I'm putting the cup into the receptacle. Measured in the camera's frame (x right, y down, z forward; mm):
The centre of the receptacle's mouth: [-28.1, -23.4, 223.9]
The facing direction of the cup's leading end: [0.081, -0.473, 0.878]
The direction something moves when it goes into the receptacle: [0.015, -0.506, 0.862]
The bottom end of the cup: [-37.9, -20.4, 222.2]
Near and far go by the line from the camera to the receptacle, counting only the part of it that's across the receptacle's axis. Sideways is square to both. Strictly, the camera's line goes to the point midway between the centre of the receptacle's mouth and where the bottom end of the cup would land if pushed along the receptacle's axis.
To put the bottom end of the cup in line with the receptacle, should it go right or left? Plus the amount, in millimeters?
right, 8.5 mm

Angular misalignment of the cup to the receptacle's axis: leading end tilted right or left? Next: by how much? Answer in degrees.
right, 4 degrees

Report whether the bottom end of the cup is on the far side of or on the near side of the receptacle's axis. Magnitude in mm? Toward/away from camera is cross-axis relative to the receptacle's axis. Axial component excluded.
far side, 5.1 mm
